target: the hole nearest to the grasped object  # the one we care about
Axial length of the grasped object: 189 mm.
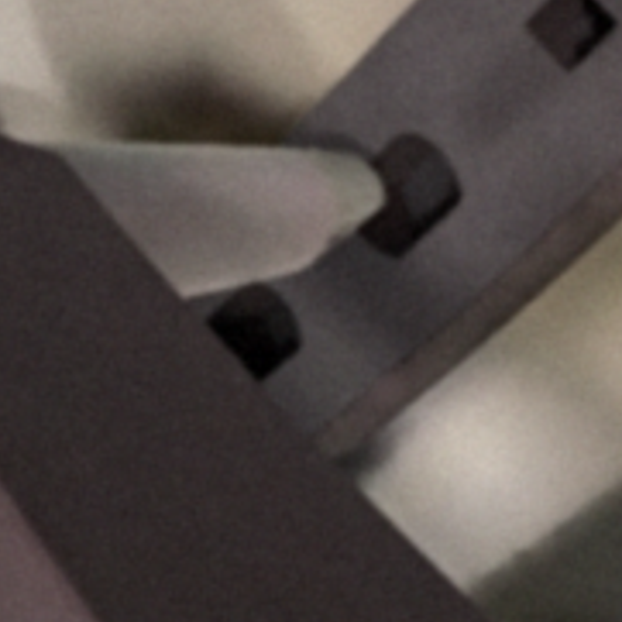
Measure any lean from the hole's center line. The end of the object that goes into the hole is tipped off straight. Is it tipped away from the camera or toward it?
away
